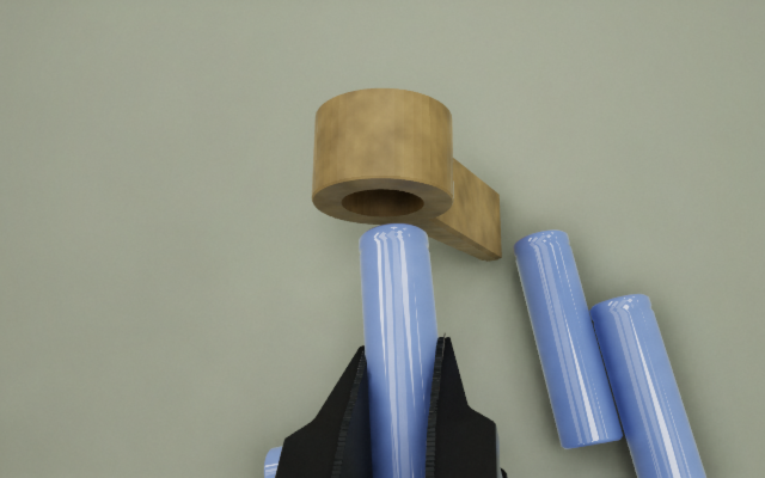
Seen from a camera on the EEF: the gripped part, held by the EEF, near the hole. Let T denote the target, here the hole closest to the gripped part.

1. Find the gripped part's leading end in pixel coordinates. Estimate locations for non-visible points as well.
x=392, y=236

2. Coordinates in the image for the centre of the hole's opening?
x=382, y=203

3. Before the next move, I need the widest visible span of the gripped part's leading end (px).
69 px

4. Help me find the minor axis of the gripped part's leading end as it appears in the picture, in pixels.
29 px

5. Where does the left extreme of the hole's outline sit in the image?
x=341, y=203

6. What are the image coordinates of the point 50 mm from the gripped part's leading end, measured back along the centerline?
x=408, y=434

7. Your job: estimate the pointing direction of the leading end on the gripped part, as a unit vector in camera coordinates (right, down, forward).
[-0.07, -0.90, 0.42]

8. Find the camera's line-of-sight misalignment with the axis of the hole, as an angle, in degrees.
71°

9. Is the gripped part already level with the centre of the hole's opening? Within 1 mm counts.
No

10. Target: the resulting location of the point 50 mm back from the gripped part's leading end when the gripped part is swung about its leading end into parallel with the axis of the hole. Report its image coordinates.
x=391, y=437

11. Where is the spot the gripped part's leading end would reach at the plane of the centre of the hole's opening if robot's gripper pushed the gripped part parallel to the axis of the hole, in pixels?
x=393, y=206

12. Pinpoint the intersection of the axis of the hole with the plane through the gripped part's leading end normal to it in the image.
x=382, y=234

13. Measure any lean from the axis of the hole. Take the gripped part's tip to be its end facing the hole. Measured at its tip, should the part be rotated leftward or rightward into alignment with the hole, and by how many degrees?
Rightward, 4°

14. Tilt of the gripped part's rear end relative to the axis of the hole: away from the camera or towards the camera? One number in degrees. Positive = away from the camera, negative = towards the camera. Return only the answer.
-9

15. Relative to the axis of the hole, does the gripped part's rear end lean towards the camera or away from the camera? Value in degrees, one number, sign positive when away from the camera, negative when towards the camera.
-9

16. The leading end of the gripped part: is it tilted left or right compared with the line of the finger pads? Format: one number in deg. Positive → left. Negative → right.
1

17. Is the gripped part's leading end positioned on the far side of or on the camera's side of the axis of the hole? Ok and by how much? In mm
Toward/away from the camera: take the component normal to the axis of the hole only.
Far side, 2.1 mm
